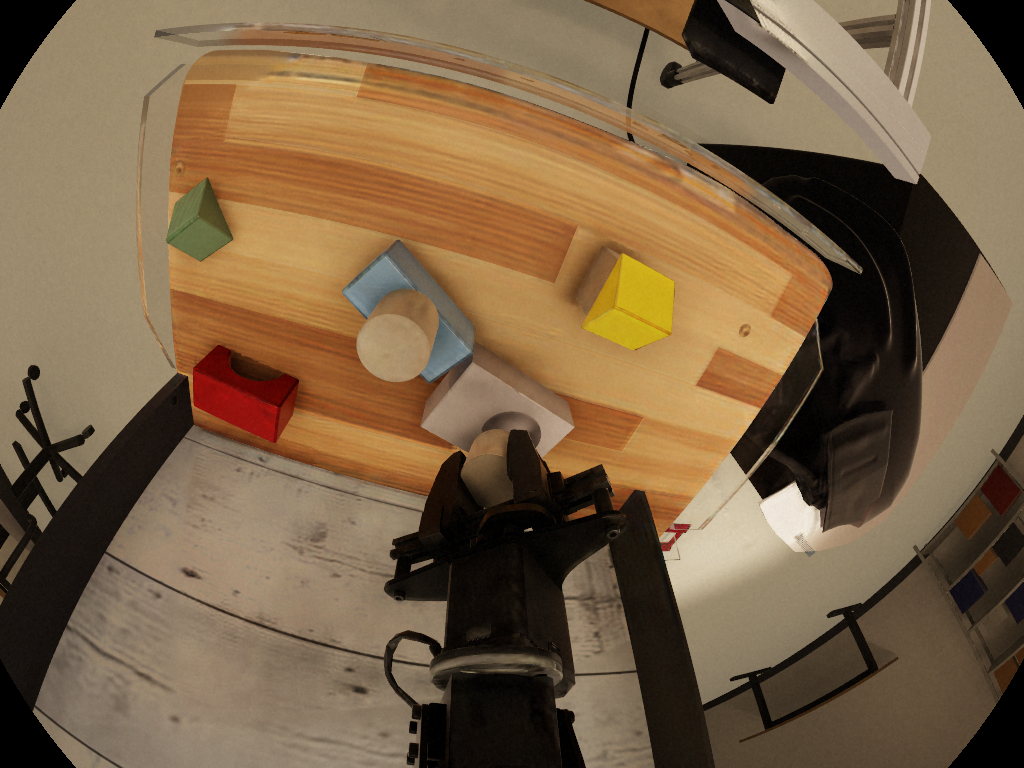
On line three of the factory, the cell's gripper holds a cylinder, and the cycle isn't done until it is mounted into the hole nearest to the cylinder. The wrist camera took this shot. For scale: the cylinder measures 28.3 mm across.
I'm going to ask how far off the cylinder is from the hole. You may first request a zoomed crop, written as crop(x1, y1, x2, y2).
crop(400, 390, 580, 570)
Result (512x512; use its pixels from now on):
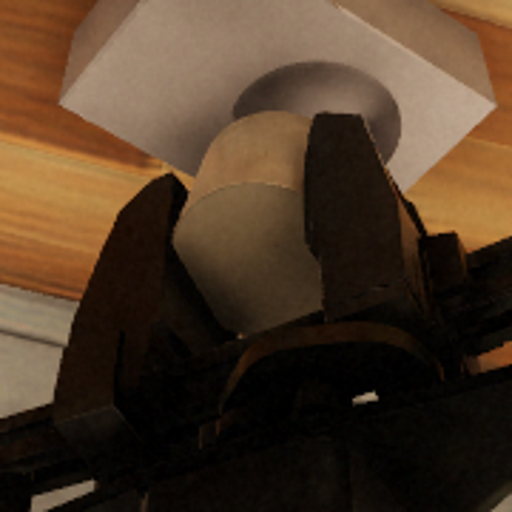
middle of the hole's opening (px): [314, 131]
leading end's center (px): [279, 183]
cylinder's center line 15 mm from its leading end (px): [269, 221]
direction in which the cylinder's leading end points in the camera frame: [0.08, -0.27, 0.96]
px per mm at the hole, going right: 5.4
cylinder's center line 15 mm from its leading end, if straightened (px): [280, 242]
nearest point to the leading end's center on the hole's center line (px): [317, 174]
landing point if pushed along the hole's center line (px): [278, 140]
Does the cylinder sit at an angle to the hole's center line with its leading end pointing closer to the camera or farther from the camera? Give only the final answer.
farther
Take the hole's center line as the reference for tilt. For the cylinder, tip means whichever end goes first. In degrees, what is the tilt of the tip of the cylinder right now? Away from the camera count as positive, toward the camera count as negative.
+16.8°
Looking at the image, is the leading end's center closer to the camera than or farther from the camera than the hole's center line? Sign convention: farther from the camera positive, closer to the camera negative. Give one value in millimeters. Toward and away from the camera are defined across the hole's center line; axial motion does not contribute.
1.7
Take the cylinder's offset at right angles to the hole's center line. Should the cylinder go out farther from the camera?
No
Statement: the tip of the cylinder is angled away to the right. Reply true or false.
true
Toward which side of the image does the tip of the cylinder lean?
Right
